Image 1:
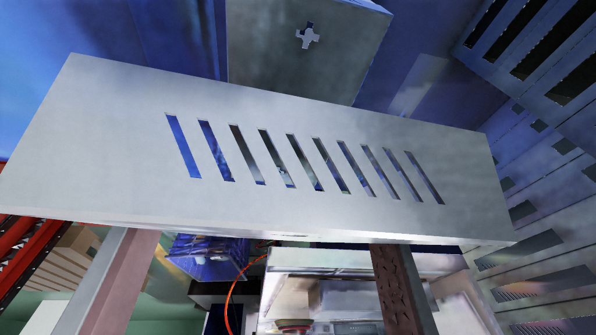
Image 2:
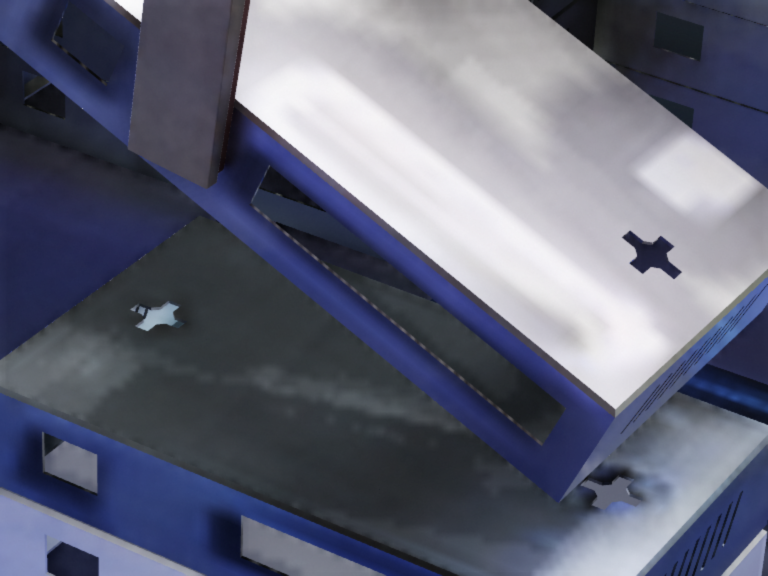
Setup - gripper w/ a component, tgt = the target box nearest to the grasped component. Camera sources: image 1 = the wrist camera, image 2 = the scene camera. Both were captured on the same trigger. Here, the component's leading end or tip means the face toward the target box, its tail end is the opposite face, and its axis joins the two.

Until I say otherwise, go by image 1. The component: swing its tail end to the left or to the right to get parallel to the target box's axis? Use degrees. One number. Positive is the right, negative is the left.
2

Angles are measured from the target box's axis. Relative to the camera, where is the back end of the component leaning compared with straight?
Away from the camera

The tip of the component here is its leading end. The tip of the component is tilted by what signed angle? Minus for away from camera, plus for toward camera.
+23°

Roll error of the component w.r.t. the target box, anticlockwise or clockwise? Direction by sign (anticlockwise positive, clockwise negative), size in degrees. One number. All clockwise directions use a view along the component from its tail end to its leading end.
-1
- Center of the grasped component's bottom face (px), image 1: (274,187)
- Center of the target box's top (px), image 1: (287,121)
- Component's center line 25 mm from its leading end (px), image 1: (270,232)
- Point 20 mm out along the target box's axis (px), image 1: (287,137)
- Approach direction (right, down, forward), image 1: [-0.02, -0.74, 0.68]
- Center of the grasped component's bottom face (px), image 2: (374,166)
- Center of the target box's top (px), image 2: (374,402)
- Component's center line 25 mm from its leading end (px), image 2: (418,85)
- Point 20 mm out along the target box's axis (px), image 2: (378,329)
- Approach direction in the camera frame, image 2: [-0.04, 0.85, 0.53]
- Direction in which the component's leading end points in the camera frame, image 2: [-0.37, 0.66, 0.65]
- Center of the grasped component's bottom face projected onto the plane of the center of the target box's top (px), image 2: (363,416)
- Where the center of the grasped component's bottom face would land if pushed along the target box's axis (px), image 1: (279,121)

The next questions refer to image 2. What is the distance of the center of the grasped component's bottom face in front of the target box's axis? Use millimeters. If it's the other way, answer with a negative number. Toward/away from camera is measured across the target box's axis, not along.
6
